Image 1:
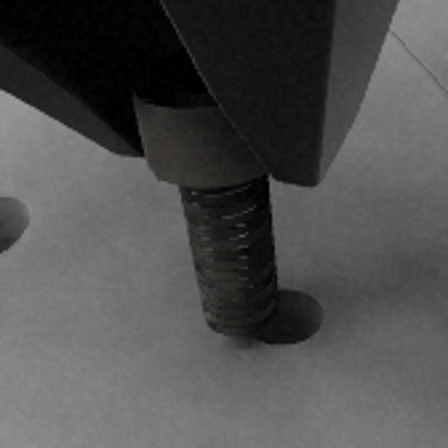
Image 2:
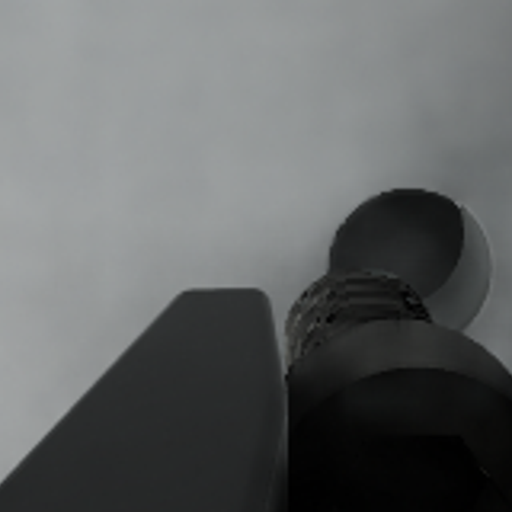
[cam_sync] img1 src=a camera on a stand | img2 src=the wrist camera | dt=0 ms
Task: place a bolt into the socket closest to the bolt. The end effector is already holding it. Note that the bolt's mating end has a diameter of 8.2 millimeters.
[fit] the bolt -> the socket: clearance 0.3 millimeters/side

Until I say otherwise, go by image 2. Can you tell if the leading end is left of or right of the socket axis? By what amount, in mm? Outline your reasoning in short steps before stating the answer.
Leading end at (357, 338), socket at (410, 269)
Gap along the axis ≈ 2.6 mm
Pushed straight in, it lands at (352, 327)
Its miss has a component of 57.5 px left
Scale that way ≈ 17.94 px/mm
Offset = 57.5 / 17.94 = 3.2 mm
Final answer: 3.2 mm left

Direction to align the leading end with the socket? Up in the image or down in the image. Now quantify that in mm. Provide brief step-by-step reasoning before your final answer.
Leading end at (357, 338), socket at (410, 269)
Gap along the axis ≈ 2.6 mm
Pushed straight in, it lands at (352, 327)
Its miss has a component of 57.9 px down in the image
Scale that way ≈ 17.91 px/mm
Offset = 57.9 / 17.91 = 3.2 mm
Final answer: 3.2 mm up

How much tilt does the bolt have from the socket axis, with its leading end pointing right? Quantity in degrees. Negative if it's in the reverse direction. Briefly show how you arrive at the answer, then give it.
Leading end at (357, 338)
20 mm back along its center line: (396, 452)
If it were straight, that would be at (399, 443)
The difference has a component of 2.8 px left
At about 21.74 px/mm, that's 2.8 / 21.74 = 0.1 mm
Its back end leans asin(0.1 / 20) = 0° that way
Final answer: 0

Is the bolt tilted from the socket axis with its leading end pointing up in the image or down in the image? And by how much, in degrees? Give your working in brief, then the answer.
Leading end at (357, 338)
20 mm back along its center line: (396, 452)
If it were straight, that would be at (399, 443)
The difference has a component of 9.3 px down in the image
At about 21.68 px/mm, that's 9.3 / 21.68 = 0.4 mm
Its back end leans asin(0.4 / 20) = 1° that way, so its leading end points up in the image
Final answer: 1° up
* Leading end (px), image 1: (241, 309)
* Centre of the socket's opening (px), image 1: (282, 315)
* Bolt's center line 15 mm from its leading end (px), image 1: (225, 196)
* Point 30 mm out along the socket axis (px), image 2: (494, 417)
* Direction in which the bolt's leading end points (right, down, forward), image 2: [0.00, -0.03, 1.00]
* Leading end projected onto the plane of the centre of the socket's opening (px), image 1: (243, 326)
